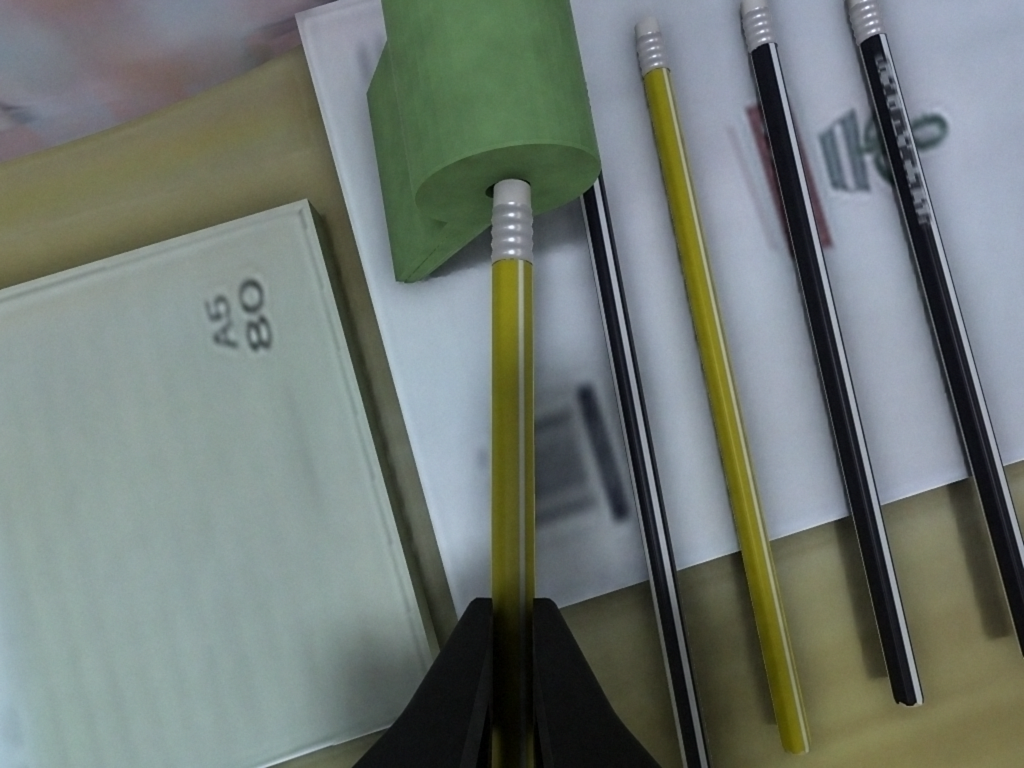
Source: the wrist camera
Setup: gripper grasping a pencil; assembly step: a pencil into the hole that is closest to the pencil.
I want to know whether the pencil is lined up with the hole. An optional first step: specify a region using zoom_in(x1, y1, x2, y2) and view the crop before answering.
zoom_in(380, 80, 650, 350)
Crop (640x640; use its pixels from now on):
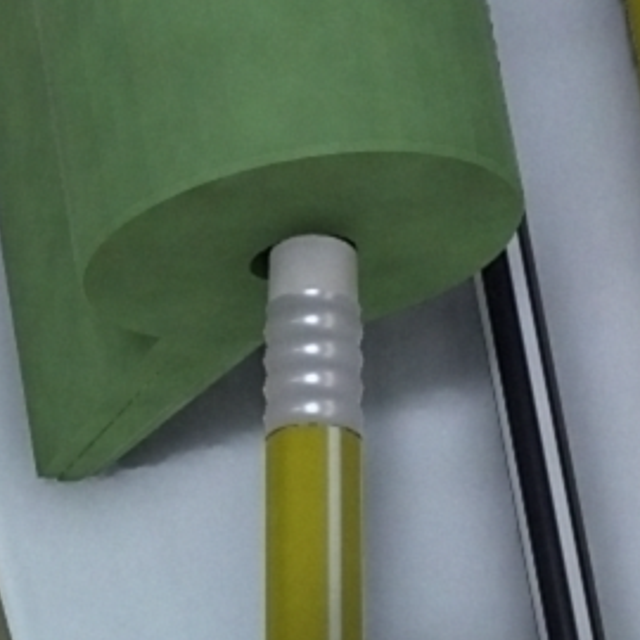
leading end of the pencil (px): [313, 248]
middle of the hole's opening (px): [303, 258]
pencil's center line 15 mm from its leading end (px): [313, 437]
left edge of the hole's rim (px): [249, 269]
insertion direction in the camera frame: [-0.17, -0.98, 0.10]
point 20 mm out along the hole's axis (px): [346, 504]
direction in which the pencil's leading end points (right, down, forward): [0.00, -0.99, 0.17]
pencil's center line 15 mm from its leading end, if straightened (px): [347, 438]
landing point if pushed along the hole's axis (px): [310, 235]
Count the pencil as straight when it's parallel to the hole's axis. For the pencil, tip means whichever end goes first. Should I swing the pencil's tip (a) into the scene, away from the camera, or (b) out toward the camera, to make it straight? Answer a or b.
b
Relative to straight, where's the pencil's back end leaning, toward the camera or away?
It's leaning toward the camera.
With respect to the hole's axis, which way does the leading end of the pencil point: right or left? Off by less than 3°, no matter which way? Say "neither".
right
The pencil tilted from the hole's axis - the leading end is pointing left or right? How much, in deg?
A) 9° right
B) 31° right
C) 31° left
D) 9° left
A
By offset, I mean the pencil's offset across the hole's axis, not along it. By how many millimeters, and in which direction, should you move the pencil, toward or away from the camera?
4 mm away from the camera
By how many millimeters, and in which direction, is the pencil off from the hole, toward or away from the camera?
4 mm toward the camera
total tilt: 10°
